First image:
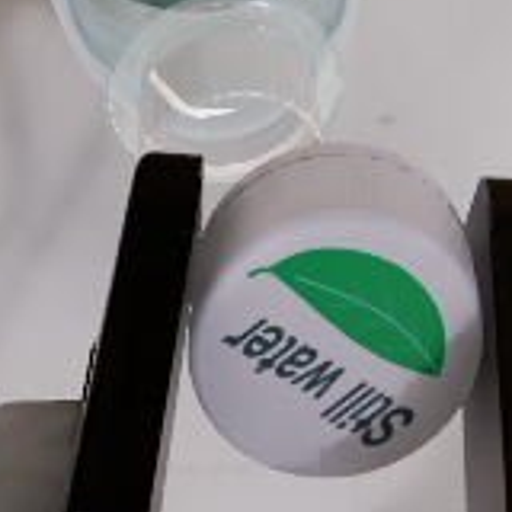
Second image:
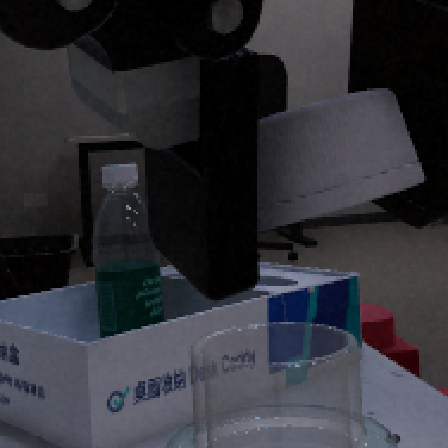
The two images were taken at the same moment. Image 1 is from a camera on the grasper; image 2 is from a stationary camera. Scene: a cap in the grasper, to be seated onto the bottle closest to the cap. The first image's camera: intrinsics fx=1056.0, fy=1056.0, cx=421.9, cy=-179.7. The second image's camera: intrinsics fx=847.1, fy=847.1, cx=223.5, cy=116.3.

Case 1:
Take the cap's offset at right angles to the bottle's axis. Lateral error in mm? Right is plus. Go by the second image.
8.8 mm
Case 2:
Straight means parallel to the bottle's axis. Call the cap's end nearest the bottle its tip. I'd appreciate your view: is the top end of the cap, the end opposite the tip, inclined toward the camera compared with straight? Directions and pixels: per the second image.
No
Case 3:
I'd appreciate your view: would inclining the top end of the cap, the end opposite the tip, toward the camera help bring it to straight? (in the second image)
Yes
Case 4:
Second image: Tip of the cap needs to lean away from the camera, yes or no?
Yes
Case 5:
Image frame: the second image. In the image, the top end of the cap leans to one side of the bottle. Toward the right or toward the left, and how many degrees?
Toward the left, 13°
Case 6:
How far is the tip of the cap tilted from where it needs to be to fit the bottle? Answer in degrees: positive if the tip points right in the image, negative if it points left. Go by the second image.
+13°
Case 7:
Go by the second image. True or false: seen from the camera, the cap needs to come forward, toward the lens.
True
